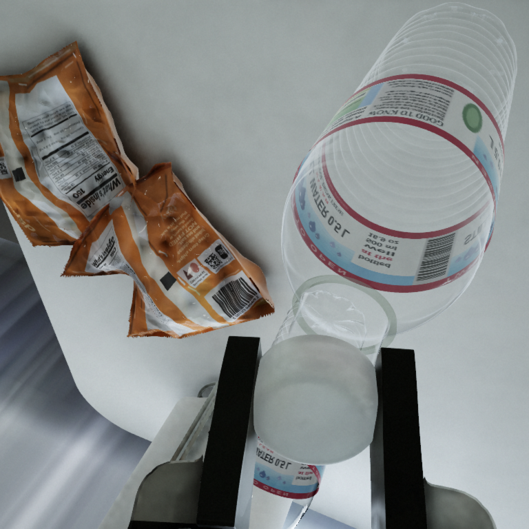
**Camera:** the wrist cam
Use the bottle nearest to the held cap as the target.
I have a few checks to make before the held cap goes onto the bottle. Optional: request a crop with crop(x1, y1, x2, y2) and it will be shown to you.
crop(210, 280, 430, 500)
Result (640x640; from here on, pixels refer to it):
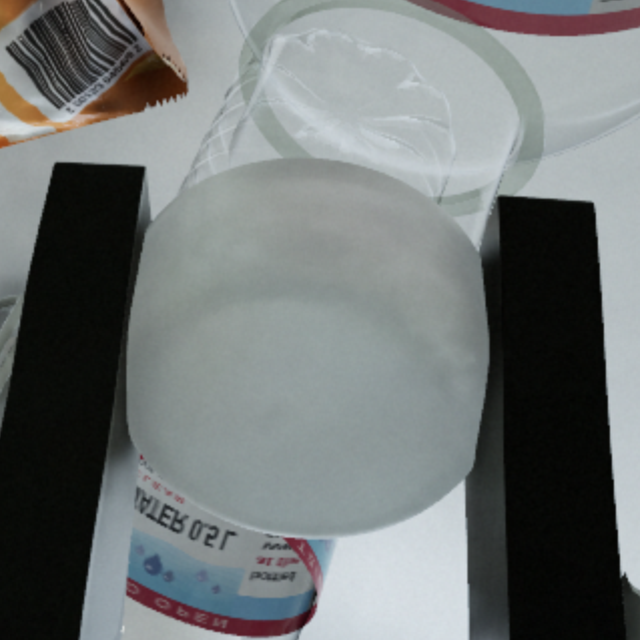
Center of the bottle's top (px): [352, 192]
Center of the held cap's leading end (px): [306, 304]
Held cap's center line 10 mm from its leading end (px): [303, 395]
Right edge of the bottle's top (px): [481, 246]
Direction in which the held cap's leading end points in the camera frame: [0.11, -0.45, 0.89]
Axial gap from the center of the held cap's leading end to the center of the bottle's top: 12.1 mm
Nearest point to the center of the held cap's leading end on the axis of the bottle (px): [308, 304]
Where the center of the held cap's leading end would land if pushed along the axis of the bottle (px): [350, 192]
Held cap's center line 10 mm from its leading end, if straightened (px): [264, 410]

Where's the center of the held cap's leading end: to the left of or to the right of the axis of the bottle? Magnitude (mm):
0.2 mm left

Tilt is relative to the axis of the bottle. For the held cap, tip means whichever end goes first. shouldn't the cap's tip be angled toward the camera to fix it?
yes

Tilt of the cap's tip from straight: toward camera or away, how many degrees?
Away, 17.5°

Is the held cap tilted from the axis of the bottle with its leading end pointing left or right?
Left
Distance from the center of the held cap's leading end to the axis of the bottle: 0.2 mm
